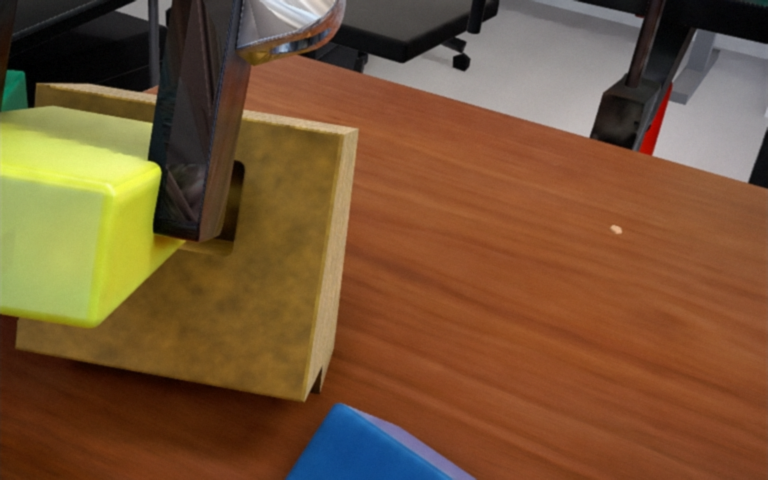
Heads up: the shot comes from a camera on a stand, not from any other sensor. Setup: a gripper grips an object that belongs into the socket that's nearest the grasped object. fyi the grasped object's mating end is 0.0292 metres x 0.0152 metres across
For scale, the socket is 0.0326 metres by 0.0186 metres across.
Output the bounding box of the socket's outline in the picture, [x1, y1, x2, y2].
[68, 133, 245, 258]
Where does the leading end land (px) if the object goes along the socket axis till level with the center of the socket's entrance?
(167, 155)
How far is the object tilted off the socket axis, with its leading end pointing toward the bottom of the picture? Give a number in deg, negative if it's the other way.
-3
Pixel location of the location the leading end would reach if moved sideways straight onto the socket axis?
(117, 210)
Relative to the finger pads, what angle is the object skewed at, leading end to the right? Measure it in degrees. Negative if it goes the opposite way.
0
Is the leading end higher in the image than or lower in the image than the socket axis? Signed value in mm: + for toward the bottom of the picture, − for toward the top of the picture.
-6.6
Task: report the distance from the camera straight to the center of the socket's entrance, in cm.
16.5 cm
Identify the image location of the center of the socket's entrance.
(155, 196)
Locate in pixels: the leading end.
(130, 164)
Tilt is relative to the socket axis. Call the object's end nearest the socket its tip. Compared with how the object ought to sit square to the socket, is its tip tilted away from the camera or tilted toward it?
Away from the camera
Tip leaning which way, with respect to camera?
Away from the camera.
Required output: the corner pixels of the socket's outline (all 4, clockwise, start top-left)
(77, 133), (245, 162), (233, 258), (68, 229)
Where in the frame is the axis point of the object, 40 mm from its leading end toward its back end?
(35, 204)
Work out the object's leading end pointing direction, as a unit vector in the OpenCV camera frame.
[-0.01, -0.21, 0.98]
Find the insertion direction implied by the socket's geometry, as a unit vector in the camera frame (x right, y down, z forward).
[0.09, -0.18, 0.98]
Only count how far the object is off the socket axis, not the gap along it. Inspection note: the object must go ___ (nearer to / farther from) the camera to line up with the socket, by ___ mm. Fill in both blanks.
Farther from, 4.7 mm
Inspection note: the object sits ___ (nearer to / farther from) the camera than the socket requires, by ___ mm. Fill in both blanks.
Nearer to, 4.7 mm
